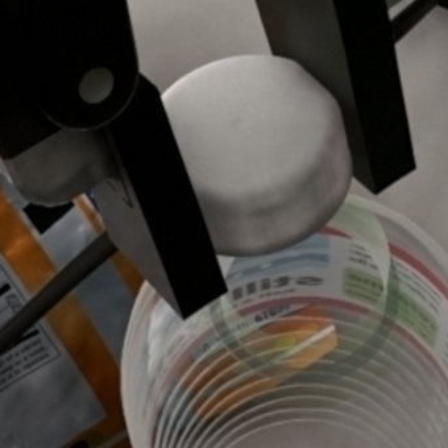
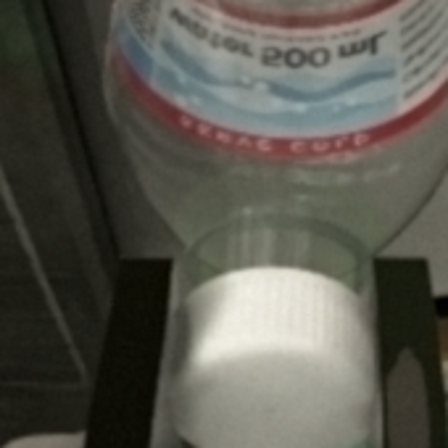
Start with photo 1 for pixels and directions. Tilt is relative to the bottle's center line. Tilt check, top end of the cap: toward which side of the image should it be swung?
Right
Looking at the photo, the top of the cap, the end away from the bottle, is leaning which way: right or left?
left
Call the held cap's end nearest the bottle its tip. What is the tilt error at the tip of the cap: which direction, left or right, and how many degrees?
Right, 7°
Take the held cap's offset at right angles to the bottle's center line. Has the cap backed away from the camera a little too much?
Yes
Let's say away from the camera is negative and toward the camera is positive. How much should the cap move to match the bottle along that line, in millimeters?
+9.8 mm
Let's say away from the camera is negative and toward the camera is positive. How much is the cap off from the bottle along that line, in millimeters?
-9.8 mm
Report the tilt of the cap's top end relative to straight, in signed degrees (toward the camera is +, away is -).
-13°
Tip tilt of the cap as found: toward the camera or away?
As found, the tip is tilted 13° toward the camera.
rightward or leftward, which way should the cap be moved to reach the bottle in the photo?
rightward
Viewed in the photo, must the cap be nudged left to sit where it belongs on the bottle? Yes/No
No
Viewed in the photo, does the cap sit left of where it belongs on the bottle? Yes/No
Yes
